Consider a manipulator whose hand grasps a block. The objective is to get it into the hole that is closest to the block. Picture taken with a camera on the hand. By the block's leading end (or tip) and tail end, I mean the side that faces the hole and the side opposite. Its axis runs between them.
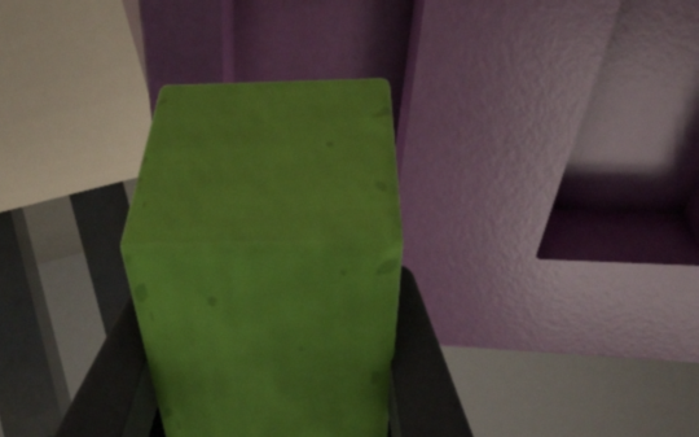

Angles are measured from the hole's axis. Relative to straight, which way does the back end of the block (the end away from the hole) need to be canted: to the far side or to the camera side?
Camera side

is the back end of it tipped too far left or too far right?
right

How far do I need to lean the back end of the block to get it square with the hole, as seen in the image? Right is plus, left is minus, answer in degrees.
-2°

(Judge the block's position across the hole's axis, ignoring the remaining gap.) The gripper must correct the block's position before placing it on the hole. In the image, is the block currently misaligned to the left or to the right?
To the left

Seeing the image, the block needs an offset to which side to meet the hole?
The right

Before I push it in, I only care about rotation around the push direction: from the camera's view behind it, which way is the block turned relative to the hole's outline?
Counterclockwise

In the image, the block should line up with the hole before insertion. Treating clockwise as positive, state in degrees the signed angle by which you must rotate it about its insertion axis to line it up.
+3°
